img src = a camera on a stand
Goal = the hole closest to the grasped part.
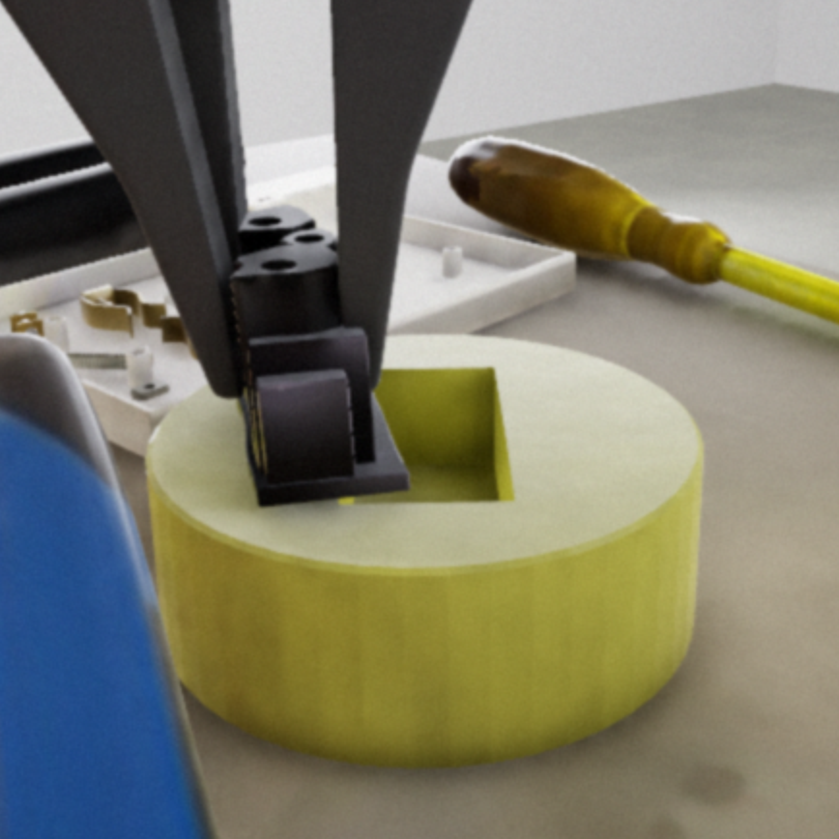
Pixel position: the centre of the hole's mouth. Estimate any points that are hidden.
[424, 427]

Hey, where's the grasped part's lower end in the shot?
[312, 429]

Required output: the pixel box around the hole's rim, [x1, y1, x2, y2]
[334, 367, 514, 504]

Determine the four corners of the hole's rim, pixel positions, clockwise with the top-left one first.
[353, 369], [496, 367], [514, 501], [334, 504]

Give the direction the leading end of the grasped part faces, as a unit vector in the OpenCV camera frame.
[0.01, 0.94, 0.33]

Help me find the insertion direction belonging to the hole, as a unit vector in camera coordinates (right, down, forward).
[0.02, 0.95, 0.32]

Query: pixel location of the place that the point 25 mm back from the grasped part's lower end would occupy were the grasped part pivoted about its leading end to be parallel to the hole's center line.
[303, 250]

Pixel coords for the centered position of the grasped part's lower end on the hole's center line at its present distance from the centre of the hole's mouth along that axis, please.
[424, 420]

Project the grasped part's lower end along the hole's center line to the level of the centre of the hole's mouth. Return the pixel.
[313, 437]

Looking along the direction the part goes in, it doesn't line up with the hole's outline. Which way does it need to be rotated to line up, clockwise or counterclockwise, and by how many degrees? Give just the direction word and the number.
clockwise 11.9

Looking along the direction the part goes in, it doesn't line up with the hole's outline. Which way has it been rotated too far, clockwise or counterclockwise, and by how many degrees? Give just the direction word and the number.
counterclockwise 11.9

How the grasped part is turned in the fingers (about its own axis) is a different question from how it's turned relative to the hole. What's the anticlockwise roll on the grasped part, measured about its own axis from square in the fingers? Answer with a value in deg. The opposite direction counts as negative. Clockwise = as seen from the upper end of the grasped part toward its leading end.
11.6

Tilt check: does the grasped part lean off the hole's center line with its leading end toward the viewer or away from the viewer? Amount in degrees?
away, 0.7 deg
